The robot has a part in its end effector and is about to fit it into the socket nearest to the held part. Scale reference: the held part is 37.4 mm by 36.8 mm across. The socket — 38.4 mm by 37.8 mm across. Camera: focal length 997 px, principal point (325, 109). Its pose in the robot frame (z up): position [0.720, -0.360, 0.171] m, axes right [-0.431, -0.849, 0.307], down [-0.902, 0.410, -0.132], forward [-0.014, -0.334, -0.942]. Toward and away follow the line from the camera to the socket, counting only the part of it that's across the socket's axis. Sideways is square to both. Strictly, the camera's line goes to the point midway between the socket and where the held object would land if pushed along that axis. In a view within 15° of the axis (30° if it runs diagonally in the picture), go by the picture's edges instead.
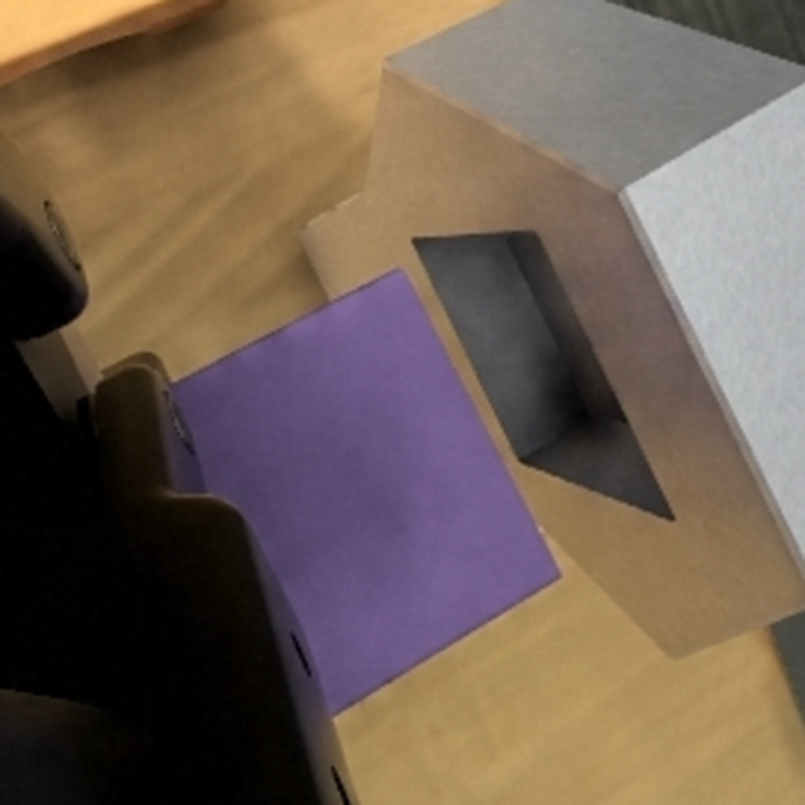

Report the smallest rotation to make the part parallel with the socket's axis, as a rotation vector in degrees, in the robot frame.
[8, 0, 1]
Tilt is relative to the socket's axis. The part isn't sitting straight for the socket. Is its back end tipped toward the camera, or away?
Away
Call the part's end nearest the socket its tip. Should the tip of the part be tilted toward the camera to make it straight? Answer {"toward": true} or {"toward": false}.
{"toward": false}
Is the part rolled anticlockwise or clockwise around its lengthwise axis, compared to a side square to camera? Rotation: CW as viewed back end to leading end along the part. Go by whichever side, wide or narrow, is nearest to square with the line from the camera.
Clockwise
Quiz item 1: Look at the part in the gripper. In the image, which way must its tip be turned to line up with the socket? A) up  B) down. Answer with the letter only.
A
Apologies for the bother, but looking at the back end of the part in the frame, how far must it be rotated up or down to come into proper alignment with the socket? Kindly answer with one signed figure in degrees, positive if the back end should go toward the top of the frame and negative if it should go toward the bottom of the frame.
-3°
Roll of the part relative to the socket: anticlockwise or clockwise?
Anticlockwise
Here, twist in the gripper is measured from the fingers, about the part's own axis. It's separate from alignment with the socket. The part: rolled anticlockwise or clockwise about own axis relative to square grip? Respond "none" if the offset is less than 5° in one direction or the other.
Anticlockwise
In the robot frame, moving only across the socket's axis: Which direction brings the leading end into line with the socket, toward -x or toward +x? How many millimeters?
-x, 0.9 mm
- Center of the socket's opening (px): (525, 361)
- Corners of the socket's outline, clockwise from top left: (409, 238), (535, 229), (678, 524), (518, 462)
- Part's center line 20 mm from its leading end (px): (303, 489)
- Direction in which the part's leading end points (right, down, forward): [0.89, -0.42, 0.21]
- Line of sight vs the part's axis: 80°
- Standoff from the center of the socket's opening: 14.0 mm
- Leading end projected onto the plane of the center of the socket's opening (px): (529, 357)
